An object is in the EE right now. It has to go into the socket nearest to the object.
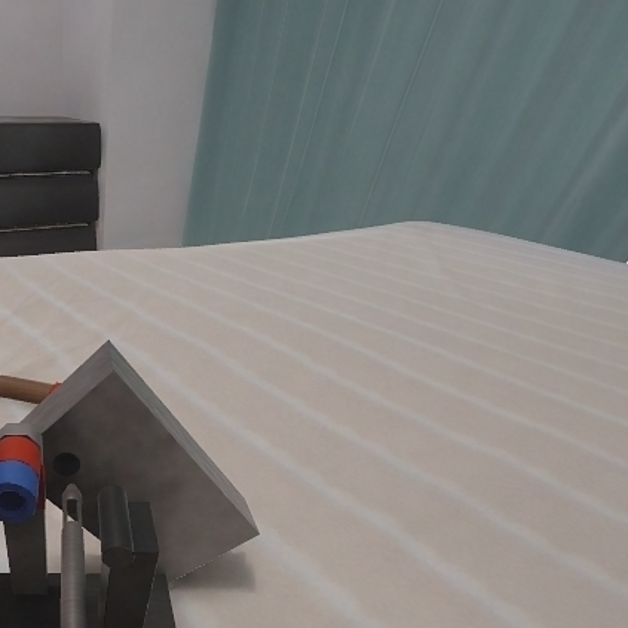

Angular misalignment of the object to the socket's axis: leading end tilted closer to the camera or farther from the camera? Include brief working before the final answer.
Leading end at [71, 486]
50 mm back along its center line: [73, 576]
If it were straight, that would be at [71, 580]
The difference has a component of 4.2 px closer to the camera
At about 1.99 px/mm, that's 4.2 / 1.99 = 2.1 mm
Its rear end leans asin(2.1 / 50) = 2° that way, so its leading end points farther from the camera
Answer: Farther
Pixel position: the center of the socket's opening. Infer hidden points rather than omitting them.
[66, 464]
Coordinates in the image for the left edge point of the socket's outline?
[52, 464]
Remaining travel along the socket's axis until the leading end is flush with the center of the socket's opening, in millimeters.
16.4 mm
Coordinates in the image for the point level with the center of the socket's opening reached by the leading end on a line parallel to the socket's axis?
[71, 463]
